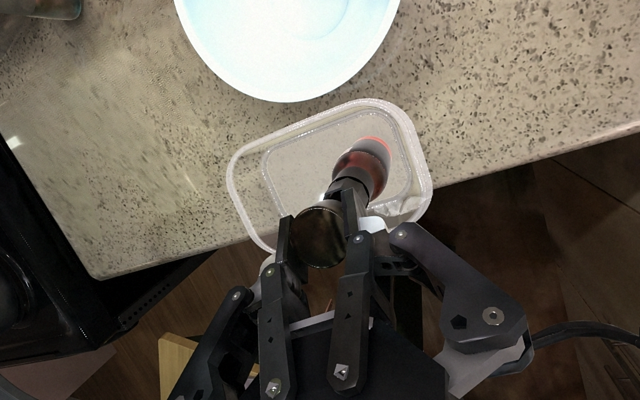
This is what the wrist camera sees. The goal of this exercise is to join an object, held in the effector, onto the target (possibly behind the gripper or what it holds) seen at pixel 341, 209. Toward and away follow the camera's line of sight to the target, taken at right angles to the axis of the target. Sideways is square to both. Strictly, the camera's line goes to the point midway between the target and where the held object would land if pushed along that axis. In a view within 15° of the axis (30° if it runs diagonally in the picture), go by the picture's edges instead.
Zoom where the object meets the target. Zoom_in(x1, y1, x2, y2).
zoom_in(270, 150, 400, 280)
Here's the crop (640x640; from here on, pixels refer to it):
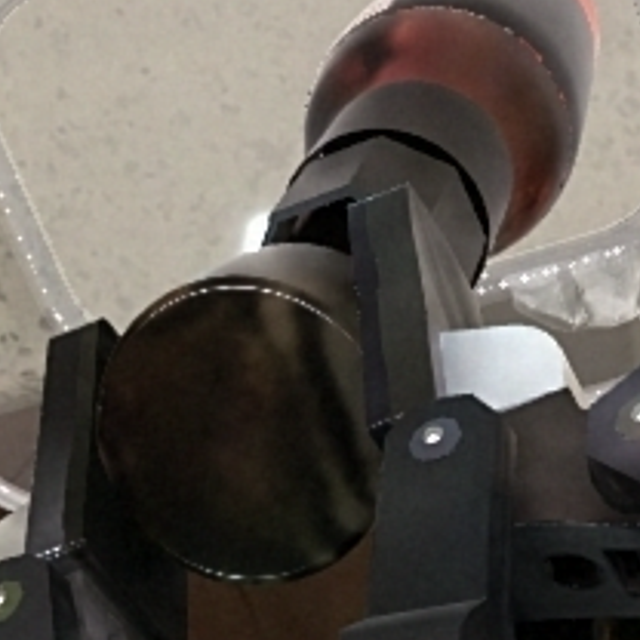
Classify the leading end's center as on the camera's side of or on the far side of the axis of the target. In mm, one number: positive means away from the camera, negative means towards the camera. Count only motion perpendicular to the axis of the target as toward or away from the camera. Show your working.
Leading end at (298, 384), target at (351, 291)
Gap along the axis ≈ 17.8 mm
Pushed straight on, it lands at (330, 326)
Its miss has a component of 41.0 px away from the camera
Scale that way ≈ 6.98 px/mm
Offset = 41.0 / 6.98 = 5.9 mm
Answer: +5.9
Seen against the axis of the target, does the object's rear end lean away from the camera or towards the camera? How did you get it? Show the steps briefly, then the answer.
If it were straight, the object would be seen about 29° from end-on
It's seen about 18° from end-on
Its rear end leans 29 - 18 = 11° towards the camera, so its leading end points away from the camera
Answer: towards
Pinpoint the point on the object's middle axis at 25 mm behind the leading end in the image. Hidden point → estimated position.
(244, 435)
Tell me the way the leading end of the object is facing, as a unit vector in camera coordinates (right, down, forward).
[0.26, -0.13, 0.96]
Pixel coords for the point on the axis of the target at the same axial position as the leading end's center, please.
(321, 347)
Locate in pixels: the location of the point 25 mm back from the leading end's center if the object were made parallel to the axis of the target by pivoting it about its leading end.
(243, 483)
